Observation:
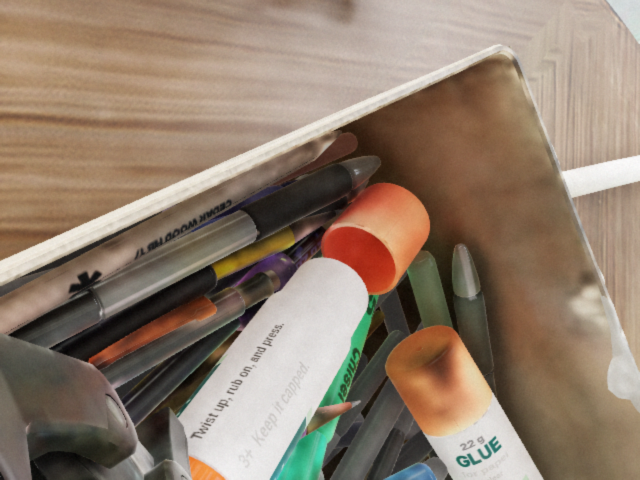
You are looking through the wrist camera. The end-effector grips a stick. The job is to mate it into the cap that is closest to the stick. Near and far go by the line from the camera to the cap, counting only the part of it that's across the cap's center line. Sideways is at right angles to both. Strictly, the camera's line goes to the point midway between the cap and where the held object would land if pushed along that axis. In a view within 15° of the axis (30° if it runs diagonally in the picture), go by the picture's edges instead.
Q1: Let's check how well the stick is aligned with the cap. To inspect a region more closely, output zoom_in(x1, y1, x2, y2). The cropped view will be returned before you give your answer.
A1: zoom_in(120, 120, 480, 480)
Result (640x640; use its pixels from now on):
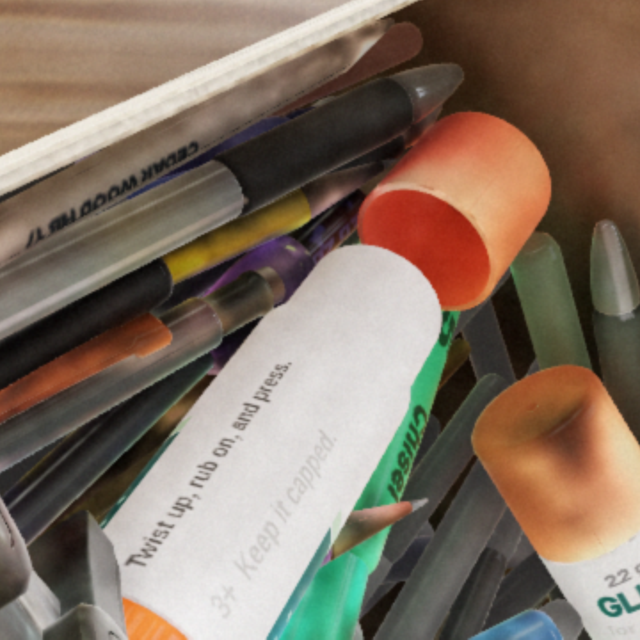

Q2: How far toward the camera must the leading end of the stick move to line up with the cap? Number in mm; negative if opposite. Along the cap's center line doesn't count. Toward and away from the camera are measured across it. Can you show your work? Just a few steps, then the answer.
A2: Leading end at (374, 306), cap at (424, 249)
Gap along the axis ≈ 12.2 mm
Pushed straight in, it lands at (408, 263)
Its miss has a component of 21.5 px away from the camera
Scale that way ≈ 4.01 px/mm
Offset = 21.5 / 4.01 = 5.4 mm
Answer: 5.4

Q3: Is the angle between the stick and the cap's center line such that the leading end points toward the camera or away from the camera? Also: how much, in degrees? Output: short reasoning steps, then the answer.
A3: Leading end at (374, 306)
50 mm back along its center line: (240, 504)
If it were straight, that would be at (202, 522)
The difference has a component of 32.7 px toward the camera
At about 3.65 px/mm, that's 32.7 / 3.65 = 9.0 mm
Its rear end leans asin(9.0 / 50) = 10° that way, so its leading end points away from the camera
Answer: Away, 10 deg

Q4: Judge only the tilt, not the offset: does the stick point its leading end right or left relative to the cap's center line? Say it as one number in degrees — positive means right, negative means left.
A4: -3

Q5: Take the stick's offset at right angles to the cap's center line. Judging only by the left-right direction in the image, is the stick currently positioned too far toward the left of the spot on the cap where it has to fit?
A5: Yes

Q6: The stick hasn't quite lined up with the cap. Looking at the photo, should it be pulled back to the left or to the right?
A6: It should be pulled back to the right.

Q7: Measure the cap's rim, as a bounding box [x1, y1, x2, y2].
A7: [362, 188, 490, 306]

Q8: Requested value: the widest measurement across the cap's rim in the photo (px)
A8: 143 px

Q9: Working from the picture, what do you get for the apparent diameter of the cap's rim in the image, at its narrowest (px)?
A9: 98 px

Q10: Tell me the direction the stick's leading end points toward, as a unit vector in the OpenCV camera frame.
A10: [0.37, -0.47, 0.80]

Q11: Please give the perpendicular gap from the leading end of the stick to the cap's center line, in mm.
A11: 5.4 mm
